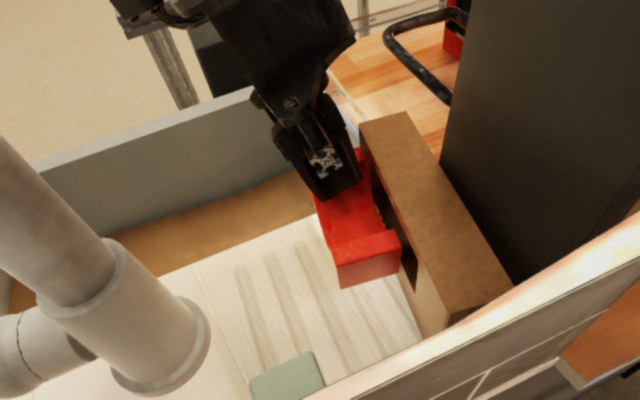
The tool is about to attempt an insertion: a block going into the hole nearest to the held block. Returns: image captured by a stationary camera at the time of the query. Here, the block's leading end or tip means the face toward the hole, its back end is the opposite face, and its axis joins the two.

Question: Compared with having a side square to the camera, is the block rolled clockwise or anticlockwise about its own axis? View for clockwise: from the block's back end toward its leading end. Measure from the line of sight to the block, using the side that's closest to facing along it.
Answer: anticlockwise
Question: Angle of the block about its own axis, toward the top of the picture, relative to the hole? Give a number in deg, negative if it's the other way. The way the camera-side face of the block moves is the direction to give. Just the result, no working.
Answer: -6.1
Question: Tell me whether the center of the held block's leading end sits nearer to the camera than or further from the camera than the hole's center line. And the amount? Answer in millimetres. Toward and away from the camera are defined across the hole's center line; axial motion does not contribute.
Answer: Can't tell exactly from this view: probably between 7 mm further and 17 mm further. I'd look again from closer, or from another side.
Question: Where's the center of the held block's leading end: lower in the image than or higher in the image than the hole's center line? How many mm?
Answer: 9 mm higher
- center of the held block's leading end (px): (379, 207)
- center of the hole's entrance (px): (391, 223)
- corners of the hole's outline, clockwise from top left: (369, 157), (418, 261), (415, 294), (371, 195)
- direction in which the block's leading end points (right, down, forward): [0.96, -0.27, 0.05]
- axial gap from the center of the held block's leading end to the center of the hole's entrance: 1 mm
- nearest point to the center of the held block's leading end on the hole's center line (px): (388, 224)
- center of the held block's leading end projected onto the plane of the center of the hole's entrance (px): (381, 207)
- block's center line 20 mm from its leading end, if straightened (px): (340, 218)
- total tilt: 0.4°
